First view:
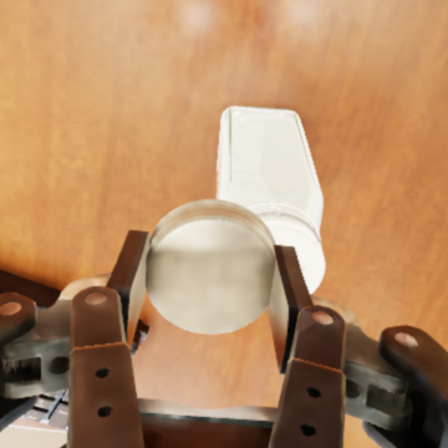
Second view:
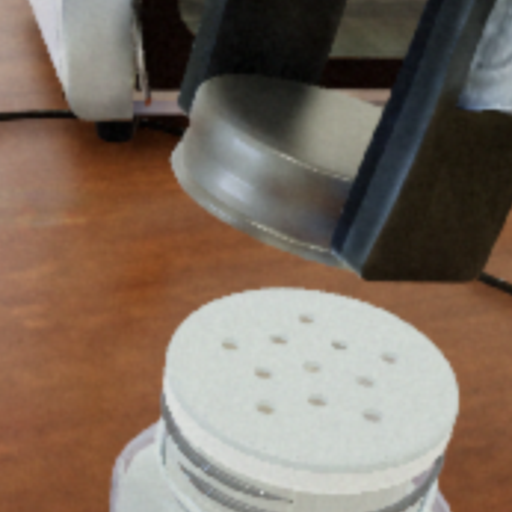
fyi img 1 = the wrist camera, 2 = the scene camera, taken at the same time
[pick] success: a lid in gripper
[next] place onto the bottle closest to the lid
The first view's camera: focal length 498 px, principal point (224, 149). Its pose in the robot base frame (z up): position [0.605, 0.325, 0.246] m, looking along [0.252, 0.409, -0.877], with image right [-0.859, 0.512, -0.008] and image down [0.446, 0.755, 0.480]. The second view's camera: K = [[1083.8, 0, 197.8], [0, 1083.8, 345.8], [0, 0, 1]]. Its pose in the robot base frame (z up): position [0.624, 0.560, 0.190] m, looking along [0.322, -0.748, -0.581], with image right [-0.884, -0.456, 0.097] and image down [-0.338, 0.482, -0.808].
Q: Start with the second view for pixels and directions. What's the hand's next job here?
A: Swing the lid's tail end 9° left and 8° toward the camera, pivoting on its leading end. Shift the lid 4 mm right and 26 mm toward the camera. Then guide it straight on.
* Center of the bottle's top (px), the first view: (272, 270)
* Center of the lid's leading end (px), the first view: (212, 259)
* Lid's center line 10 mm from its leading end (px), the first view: (211, 275)
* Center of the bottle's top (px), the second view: (312, 366)
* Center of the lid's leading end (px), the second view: (314, 204)
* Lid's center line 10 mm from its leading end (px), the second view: (337, 141)
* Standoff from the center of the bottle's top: 11 mm
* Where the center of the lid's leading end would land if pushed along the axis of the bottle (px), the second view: (303, 265)
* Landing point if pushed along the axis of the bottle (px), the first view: (212, 239)
